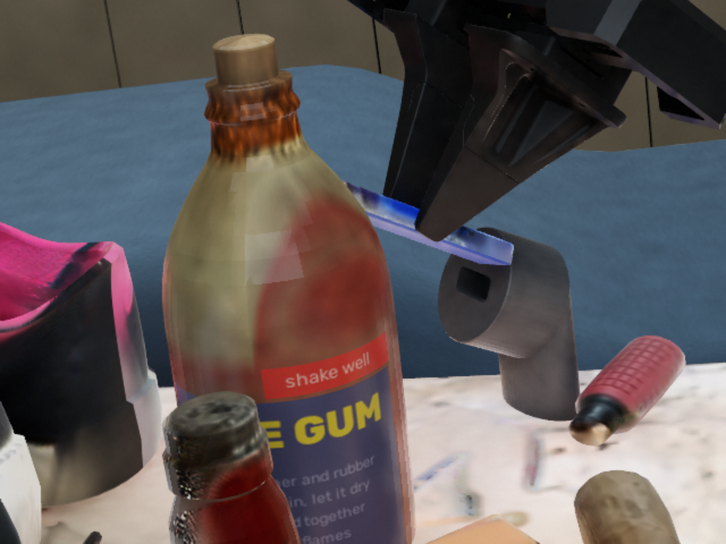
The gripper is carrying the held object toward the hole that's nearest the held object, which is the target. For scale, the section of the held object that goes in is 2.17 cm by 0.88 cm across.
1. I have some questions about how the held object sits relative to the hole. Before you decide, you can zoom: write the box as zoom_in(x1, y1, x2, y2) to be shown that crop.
zoom_in(320, 140, 580, 400)
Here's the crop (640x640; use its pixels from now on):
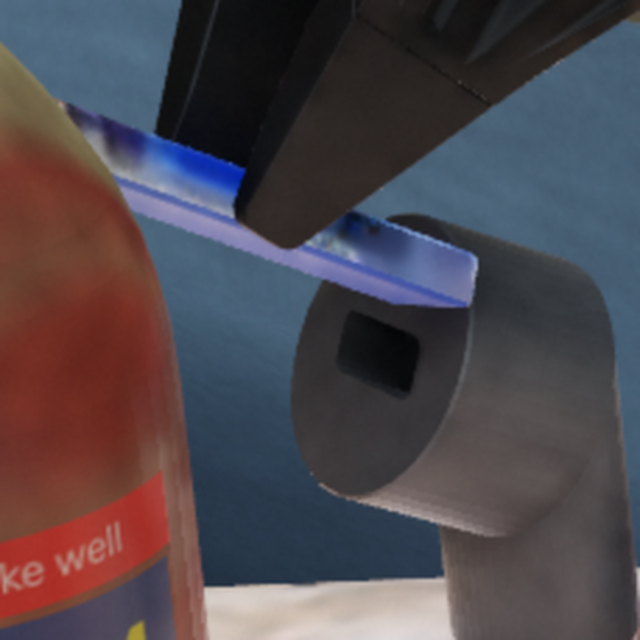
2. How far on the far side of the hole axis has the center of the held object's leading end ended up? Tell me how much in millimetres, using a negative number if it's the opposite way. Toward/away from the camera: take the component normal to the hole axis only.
-13
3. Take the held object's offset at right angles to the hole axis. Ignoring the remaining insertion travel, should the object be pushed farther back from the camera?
Yes.
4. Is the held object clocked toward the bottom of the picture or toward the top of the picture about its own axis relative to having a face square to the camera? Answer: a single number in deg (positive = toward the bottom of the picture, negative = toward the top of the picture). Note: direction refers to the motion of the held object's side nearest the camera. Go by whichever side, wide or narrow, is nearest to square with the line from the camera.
-10
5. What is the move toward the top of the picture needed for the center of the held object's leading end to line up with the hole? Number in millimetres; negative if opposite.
-13
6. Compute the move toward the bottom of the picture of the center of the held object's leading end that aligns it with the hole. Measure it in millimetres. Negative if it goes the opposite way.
13
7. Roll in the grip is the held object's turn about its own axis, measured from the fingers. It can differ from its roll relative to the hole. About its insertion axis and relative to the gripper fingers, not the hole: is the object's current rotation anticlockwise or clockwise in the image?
anticlockwise
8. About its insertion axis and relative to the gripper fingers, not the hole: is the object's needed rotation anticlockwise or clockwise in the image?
clockwise
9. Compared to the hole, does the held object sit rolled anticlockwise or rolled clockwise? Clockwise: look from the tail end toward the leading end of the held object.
Anticlockwise
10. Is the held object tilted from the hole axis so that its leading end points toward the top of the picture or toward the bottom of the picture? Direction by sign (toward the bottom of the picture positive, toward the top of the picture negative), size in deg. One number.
2
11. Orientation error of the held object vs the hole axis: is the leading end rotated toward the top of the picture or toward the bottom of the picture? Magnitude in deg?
Down, 2°
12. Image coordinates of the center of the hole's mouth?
(377, 354)
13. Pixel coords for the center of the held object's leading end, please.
(440, 281)
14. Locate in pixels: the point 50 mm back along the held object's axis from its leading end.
(173, 183)
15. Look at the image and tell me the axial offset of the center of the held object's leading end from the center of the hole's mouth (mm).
2 mm
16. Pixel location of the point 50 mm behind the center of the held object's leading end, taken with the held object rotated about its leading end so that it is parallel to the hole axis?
(169, 198)
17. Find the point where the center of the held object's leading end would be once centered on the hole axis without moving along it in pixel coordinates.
(366, 351)
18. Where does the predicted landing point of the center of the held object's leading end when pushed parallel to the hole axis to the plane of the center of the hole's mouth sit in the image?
(450, 284)
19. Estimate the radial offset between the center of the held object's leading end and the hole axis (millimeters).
19 mm
